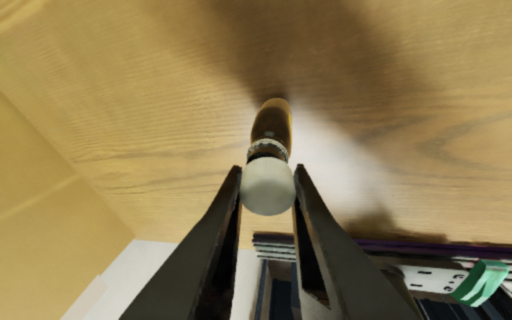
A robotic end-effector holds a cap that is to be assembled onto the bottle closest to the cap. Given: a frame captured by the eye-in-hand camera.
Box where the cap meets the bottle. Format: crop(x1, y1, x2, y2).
crop(230, 130, 330, 230)
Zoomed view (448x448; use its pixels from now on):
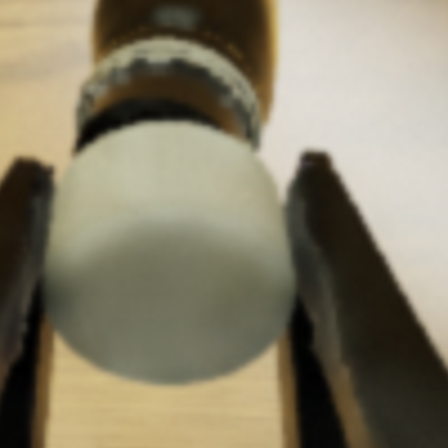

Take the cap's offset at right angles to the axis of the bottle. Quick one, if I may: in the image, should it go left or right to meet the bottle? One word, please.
left

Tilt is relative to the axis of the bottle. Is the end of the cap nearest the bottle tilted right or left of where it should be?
left

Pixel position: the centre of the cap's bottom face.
(166, 216)

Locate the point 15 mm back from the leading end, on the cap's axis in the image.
(167, 301)

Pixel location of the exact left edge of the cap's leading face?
(54, 199)

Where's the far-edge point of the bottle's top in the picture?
(139, 238)

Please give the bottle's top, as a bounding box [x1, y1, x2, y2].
[71, 99, 241, 241]

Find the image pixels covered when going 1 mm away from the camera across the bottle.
5.7

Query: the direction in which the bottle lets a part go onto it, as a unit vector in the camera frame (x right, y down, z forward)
[0.20, -0.52, 0.83]

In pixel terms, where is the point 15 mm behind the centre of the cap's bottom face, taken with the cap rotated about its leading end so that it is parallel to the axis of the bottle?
(148, 299)

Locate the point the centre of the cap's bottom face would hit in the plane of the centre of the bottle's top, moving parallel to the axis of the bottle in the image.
(174, 179)
